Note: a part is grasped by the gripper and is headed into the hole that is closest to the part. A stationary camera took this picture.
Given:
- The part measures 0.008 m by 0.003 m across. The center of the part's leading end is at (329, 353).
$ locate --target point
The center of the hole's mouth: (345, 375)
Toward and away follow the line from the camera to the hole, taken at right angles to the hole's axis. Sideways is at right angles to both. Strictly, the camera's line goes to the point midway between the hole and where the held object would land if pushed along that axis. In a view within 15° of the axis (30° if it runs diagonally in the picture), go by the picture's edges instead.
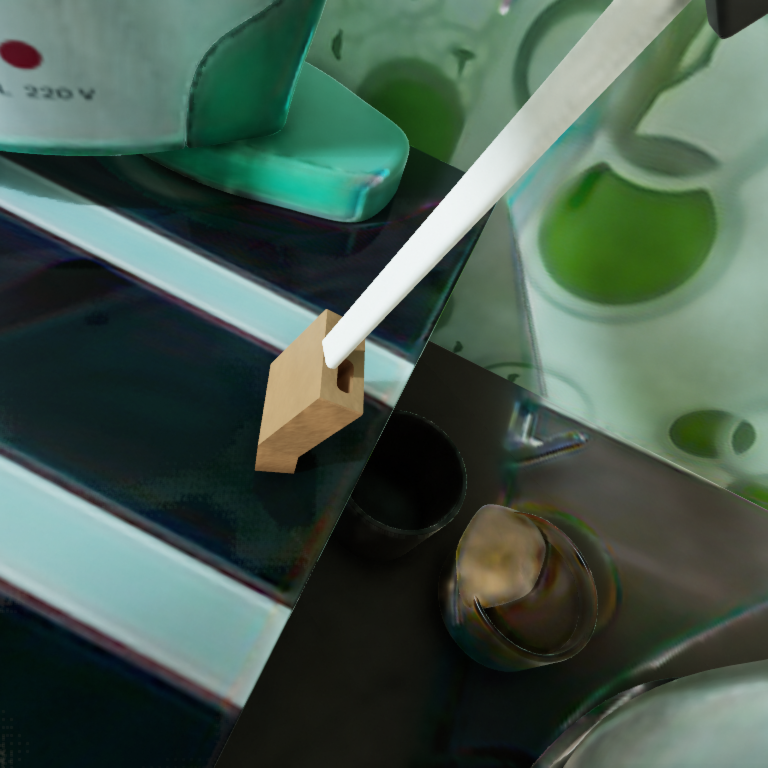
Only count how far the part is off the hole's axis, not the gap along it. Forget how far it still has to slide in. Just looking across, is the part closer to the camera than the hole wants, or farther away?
closer
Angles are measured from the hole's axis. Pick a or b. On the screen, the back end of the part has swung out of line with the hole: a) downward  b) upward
b
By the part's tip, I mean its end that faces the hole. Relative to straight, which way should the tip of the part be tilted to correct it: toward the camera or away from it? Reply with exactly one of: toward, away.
toward
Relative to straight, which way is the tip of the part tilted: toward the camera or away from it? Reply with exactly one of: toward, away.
away
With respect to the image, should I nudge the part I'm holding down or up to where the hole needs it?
down
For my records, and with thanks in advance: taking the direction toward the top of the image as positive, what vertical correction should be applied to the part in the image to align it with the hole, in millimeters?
-6 mm
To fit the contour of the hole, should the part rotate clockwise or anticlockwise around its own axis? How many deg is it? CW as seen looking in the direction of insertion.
14° clockwise
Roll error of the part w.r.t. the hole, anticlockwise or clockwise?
anticlockwise
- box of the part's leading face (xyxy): [322, 339, 337, 368]
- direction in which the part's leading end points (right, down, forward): [-0.54, 0.46, 0.70]
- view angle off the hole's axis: 46°
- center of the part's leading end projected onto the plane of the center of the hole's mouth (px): (324, 358)
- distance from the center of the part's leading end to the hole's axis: 7 mm
